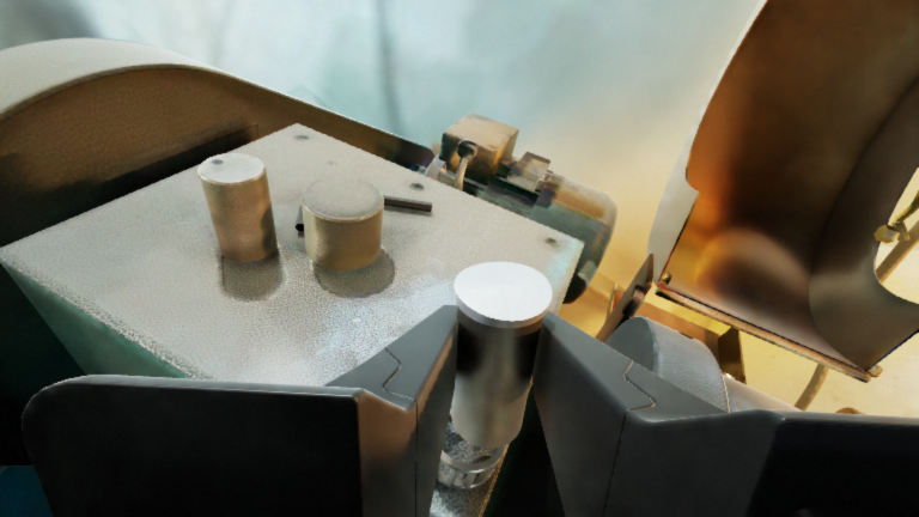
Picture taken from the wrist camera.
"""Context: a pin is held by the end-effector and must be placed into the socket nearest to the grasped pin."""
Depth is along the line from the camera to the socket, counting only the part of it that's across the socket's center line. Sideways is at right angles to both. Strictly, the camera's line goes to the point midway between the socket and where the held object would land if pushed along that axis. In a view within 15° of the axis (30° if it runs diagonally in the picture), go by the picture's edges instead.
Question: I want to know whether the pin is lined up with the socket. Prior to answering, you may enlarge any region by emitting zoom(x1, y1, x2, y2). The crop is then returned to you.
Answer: zoom(340, 187, 670, 517)
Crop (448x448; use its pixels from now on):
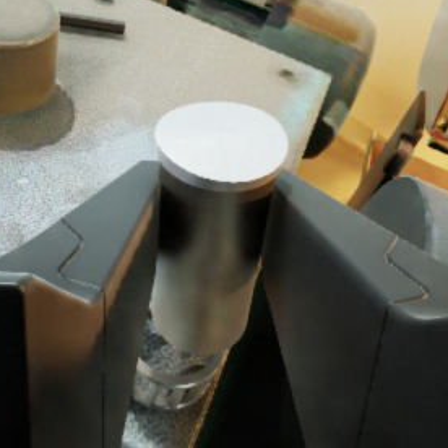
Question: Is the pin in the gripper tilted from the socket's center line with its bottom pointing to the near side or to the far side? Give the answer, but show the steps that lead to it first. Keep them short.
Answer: Bottom at [199, 312]
30 mm back along its center line: [212, 206]
If it were straight, that would be at [238, 228]
The difference has a component of 11.5 px to the far side
At about 4.44 px/mm, that's 11.5 / 4.44 = 2.6 mm
Its top leans asin(2.6 / 30) = 5° that way, so its bottom points to the near side
=> near side
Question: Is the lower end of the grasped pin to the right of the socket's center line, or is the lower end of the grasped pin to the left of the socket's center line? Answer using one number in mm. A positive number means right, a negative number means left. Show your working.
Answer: Bottom at [199, 312], socket at [173, 326]
Gap along the axis ≈ 7.5 mm
Pushed straight in, it lands at [191, 328]
Its miss has a component of 17.1 px right
Scale that way ≈ 4.73 px/mm
Offset = 17.1 / 4.73 = 3.6 mm
=> 3.6
